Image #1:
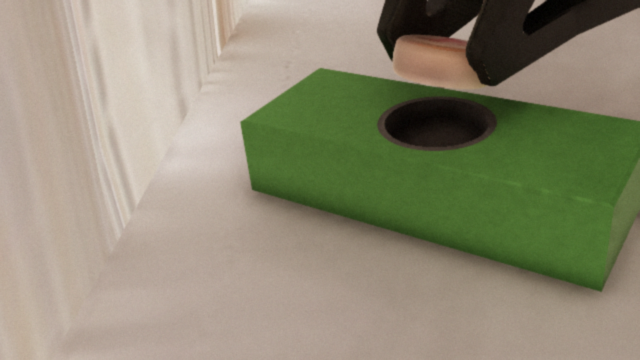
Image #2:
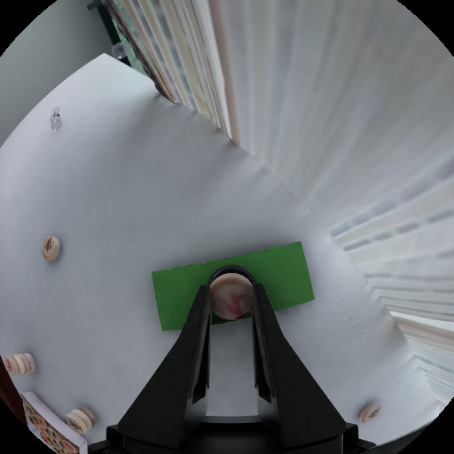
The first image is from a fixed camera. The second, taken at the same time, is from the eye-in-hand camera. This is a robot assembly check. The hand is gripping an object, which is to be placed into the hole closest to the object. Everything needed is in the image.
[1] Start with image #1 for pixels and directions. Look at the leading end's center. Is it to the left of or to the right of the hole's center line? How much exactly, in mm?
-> 1.2 mm right

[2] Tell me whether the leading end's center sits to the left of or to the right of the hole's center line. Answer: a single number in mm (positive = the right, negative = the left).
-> 1.2

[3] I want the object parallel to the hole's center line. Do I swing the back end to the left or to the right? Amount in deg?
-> 10° left

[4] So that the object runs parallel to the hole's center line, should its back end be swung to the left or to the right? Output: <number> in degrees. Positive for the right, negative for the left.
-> -10

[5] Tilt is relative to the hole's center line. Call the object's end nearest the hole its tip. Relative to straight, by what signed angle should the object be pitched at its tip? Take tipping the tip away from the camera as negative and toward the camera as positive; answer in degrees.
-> -14°

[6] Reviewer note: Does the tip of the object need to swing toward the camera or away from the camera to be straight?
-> The tip needs to swing 14° away from the camera.
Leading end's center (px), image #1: [440, 79]
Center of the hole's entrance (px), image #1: [436, 121]
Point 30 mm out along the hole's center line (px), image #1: [435, 16]
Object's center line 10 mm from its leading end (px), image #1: [446, 42]
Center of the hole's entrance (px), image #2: [231, 289]
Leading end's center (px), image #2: [231, 293]
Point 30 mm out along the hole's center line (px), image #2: [231, 292]
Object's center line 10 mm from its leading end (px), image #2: [231, 300]
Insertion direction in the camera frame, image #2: [0.04, 0.27, 0.96]
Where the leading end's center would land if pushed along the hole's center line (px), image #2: [231, 292]
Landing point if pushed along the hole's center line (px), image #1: [440, 119]
